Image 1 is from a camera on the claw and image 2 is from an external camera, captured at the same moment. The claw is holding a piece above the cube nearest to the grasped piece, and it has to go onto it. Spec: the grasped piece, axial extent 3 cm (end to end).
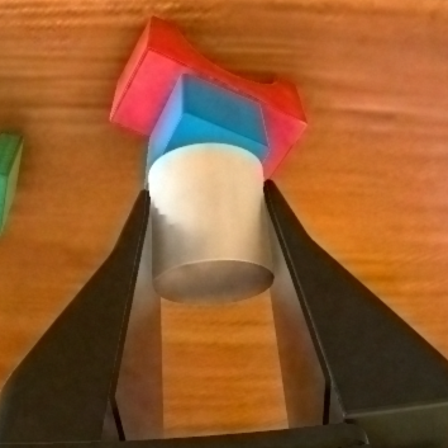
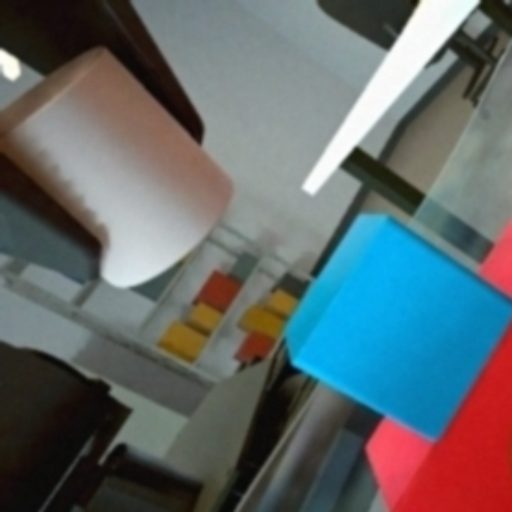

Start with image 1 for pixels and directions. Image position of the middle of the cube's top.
(206, 169)
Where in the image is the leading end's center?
(205, 173)
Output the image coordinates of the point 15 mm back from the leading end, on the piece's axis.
(209, 227)
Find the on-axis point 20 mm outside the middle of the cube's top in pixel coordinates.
(208, 208)
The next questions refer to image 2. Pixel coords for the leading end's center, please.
(173, 229)
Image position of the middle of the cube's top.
(330, 278)
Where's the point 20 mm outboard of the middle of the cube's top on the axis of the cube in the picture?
(230, 217)
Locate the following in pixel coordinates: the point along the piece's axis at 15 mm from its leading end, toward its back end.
(107, 170)
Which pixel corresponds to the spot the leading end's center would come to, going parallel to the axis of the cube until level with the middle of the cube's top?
(300, 303)
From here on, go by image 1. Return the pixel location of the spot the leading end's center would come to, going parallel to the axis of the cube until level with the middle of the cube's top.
(203, 121)
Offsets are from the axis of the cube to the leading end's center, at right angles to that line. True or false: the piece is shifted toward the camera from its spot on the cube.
True
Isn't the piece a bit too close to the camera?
Yes
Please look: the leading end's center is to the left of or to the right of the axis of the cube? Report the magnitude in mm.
0 mm
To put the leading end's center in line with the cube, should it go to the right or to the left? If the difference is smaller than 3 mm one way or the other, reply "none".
none
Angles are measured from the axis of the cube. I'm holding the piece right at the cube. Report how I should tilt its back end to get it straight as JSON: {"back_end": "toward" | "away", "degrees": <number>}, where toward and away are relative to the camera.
{"back_end": "toward", "degrees": 26}
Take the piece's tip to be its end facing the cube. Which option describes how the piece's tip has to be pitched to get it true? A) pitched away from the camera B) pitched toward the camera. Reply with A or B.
A
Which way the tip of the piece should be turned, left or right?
It should be turned to the right.
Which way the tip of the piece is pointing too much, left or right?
It points too much to the left.
